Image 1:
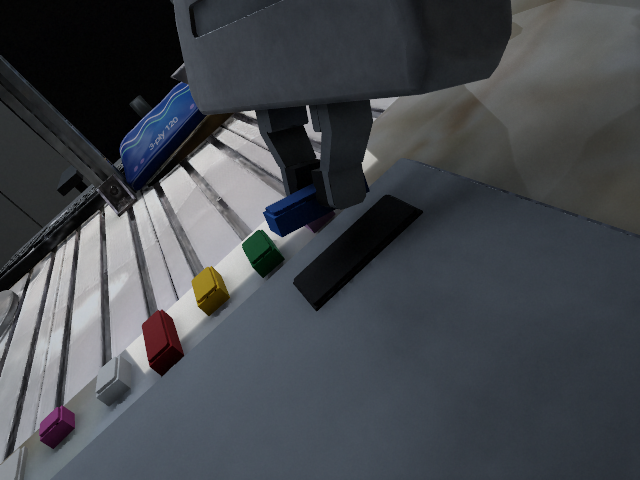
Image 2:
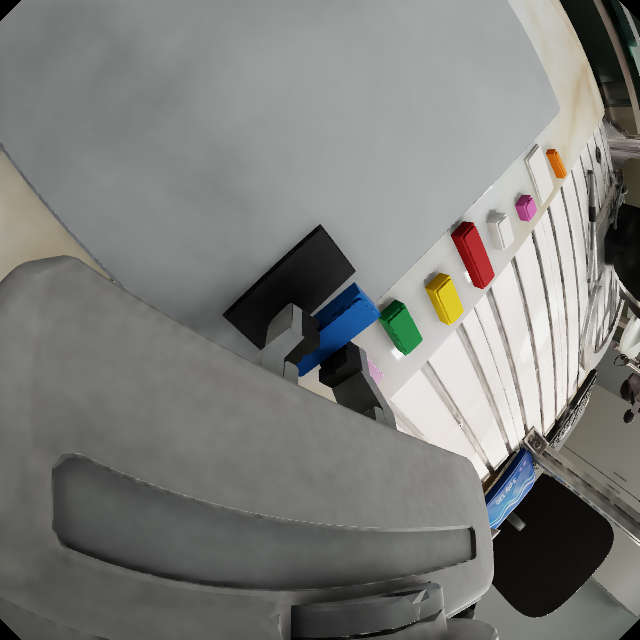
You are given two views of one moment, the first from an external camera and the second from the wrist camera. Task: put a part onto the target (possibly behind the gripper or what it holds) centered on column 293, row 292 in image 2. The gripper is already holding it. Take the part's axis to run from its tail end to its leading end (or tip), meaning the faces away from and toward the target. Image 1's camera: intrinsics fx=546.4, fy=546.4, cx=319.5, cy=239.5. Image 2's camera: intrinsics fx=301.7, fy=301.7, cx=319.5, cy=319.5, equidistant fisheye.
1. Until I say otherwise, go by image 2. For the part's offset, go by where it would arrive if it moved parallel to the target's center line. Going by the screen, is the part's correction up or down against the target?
The correction is up on the screen.

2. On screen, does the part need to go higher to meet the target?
Yes

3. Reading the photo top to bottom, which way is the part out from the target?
Toward the bottom

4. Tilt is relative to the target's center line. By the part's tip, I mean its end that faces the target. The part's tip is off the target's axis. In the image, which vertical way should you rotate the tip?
Down

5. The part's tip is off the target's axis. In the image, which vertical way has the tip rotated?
Up

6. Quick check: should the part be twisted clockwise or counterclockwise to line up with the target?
clockwise

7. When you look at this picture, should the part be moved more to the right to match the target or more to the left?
left

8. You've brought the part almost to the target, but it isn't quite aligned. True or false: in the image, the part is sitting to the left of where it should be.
False

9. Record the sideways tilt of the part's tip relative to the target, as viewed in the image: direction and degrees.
Right, 12.4°

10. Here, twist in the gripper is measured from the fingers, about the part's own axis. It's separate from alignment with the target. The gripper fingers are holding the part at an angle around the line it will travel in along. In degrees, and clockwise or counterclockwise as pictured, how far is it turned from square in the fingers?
7.6 degrees, clockwise
